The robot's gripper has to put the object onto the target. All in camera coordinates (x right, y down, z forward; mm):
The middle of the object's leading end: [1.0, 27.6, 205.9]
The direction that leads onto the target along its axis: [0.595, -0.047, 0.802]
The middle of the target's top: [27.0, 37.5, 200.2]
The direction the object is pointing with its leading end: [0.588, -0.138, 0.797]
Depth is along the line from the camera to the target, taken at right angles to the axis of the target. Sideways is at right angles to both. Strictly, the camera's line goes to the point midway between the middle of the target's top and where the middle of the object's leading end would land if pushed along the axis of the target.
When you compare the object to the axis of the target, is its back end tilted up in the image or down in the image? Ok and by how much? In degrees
Down, 5 deg
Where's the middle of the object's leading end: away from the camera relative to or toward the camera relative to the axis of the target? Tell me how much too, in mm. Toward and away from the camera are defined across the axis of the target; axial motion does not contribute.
Away, 19 mm
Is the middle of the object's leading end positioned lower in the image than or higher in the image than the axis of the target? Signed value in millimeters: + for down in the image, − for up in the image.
-18
